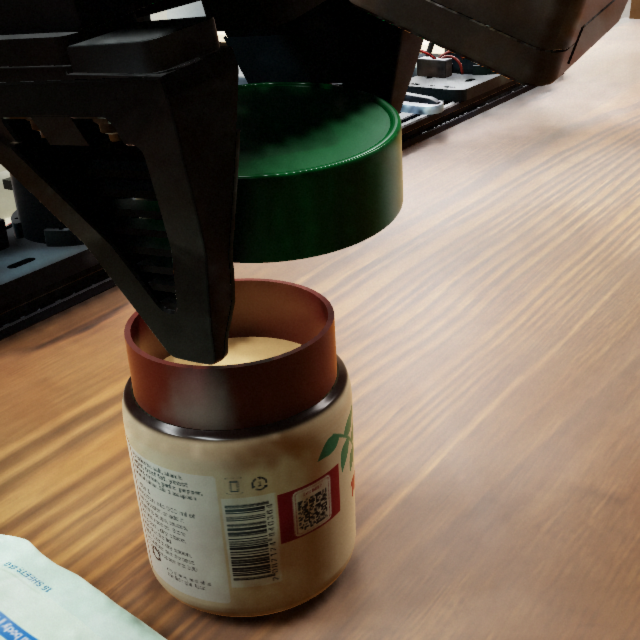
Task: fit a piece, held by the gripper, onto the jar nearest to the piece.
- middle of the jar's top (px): (229, 318)
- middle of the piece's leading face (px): (271, 200)
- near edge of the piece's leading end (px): (280, 262)
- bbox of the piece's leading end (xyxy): [138, 151, 403, 263]
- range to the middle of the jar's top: 25.8 cm
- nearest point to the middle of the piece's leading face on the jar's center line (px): (217, 192)
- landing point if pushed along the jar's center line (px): (280, 331)
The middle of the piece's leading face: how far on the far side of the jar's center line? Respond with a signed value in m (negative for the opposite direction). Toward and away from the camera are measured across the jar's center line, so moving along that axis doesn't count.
-0.0110
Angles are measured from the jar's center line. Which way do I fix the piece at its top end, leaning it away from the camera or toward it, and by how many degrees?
Away from the camera, 7°
